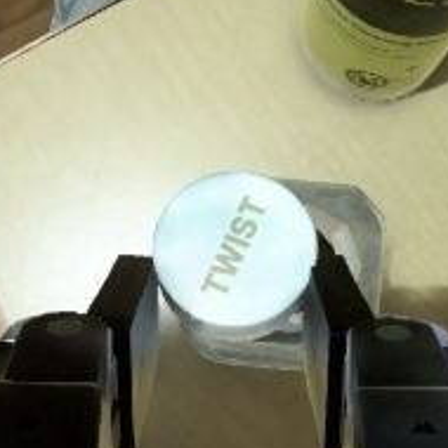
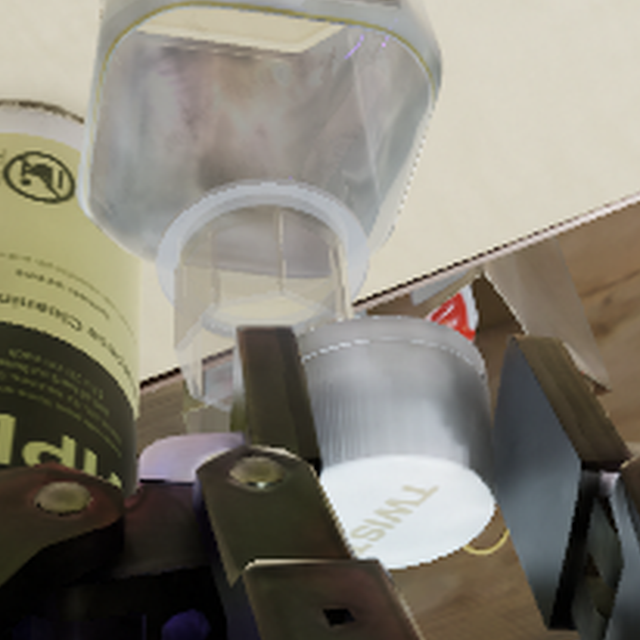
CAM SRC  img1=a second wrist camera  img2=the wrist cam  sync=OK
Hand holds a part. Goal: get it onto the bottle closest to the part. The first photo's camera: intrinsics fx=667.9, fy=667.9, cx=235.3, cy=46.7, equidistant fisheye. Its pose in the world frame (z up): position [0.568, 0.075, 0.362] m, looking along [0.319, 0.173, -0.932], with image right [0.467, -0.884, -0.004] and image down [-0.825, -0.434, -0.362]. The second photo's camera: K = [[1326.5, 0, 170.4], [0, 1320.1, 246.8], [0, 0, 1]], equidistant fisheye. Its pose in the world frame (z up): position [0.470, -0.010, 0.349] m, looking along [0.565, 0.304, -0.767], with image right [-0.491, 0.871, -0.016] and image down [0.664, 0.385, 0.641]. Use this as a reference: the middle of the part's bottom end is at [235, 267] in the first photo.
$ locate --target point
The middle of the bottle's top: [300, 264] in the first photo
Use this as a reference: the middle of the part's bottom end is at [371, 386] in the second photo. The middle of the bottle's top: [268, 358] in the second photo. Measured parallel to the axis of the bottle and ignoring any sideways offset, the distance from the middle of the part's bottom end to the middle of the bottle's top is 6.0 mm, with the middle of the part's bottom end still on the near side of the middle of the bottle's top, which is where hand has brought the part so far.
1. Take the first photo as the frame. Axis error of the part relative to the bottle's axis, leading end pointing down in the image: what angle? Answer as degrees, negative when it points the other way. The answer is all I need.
7

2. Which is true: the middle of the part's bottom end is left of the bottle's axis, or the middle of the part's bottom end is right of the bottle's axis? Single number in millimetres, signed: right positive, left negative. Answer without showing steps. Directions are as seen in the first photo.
-14.1

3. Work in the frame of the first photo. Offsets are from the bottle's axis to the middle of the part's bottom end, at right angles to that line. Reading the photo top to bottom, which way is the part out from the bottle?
Toward the bottom

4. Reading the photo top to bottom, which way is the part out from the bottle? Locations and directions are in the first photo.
Toward the bottom
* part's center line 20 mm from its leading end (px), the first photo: [233, 249]
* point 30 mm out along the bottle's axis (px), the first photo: [316, 256]
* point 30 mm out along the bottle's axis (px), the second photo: [277, 524]
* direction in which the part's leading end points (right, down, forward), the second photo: [0.00, -0.73, 0.68]
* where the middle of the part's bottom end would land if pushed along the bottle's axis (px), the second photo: [367, 356]
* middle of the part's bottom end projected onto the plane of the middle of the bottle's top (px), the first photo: [235, 268]

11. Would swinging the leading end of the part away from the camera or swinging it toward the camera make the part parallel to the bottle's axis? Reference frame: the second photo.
away

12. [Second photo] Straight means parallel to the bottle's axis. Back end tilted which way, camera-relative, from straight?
Away from the camera.
